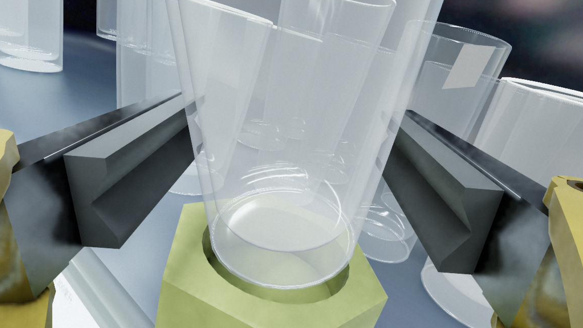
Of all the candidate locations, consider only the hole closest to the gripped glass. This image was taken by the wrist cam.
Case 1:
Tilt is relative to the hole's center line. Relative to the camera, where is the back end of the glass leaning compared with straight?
Toward the camera
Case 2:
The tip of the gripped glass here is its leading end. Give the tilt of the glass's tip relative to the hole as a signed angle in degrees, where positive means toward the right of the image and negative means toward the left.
+9.0°
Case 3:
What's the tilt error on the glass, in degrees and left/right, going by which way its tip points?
9.0° right
